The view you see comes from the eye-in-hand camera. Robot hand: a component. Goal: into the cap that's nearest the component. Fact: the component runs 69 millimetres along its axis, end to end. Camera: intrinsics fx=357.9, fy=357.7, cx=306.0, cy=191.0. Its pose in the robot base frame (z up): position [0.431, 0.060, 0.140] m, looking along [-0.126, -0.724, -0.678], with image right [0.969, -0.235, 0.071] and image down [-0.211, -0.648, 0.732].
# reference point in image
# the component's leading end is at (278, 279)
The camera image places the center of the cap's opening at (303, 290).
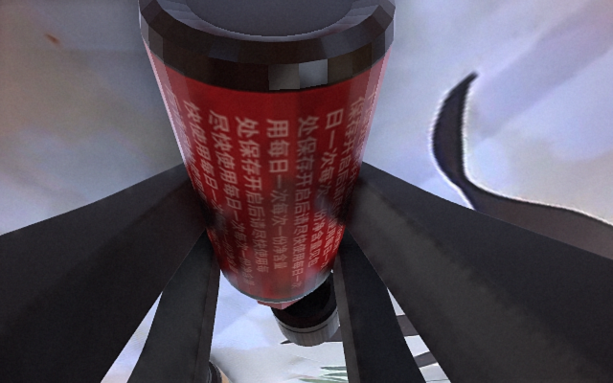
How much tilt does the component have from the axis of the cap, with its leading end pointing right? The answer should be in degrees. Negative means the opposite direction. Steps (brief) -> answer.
Leading end at (278, 279)
50 mm back along its center line: (274, 129)
If it were straight, that would be at (221, 110)
The difference has a component of 45.4 px right
At about 7.16 px/mm, that's 45.4 / 7.16 = 6.3 mm
Its rear end leans asin(6.3 / 50) = 7° that way, so its leading end points left
So: -7
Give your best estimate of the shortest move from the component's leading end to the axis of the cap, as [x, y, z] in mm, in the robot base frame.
[5.1, -0.7, -1.9]
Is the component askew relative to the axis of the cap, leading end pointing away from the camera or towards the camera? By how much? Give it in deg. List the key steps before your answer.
If it were straight, the component would be seen about 30° from end-on
It's seen about 23° from end-on
Its rear end leans 30 - 23 = 7° towards the camera, so its leading end points away from the camera
So: Away, 7°
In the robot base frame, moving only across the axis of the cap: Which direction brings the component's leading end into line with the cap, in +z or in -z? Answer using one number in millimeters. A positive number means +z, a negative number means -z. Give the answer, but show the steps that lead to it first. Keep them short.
Move right ≈ 5.4 mm, along [0.97, -0.13, -0.21]
Move away from the camera ≈ 0.8 mm, along [-0.21, 0.03, -0.98]
z: 5.4 × -0.21 + 0.8 × -0.98 = -1.9 mm
So: -1.9
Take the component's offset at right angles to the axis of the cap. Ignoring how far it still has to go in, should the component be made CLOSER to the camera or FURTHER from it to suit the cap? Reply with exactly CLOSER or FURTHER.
FURTHER
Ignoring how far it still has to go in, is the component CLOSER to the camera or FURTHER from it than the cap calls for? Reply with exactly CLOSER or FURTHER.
CLOSER
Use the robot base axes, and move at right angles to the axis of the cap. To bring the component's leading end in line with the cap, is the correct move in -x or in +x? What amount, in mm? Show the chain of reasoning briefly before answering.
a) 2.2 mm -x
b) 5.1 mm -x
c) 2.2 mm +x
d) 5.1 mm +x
Move right ≈ 5.4 mm, along [0.97, -0.13, -0.21]
Move away from the camera ≈ 0.8 mm, along [-0.21, 0.03, -0.98]
x: 5.4 × 0.97 + 0.8 × -0.21 = 5.1 mm
So: d
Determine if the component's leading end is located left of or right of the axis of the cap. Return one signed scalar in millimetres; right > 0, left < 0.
-5.4
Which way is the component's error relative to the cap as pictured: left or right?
Left
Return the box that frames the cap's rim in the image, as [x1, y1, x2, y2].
[276, 266, 330, 317]
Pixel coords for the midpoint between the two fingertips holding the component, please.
(276, 181)
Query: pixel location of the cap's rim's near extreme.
(311, 316)
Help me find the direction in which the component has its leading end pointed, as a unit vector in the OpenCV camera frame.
[-0.05, 0.60, 0.80]
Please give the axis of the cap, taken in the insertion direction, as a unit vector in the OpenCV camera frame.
[0.11, 0.67, 0.74]
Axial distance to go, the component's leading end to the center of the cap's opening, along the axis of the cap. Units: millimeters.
11.2 mm
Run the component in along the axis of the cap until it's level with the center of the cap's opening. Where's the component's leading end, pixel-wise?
(285, 299)
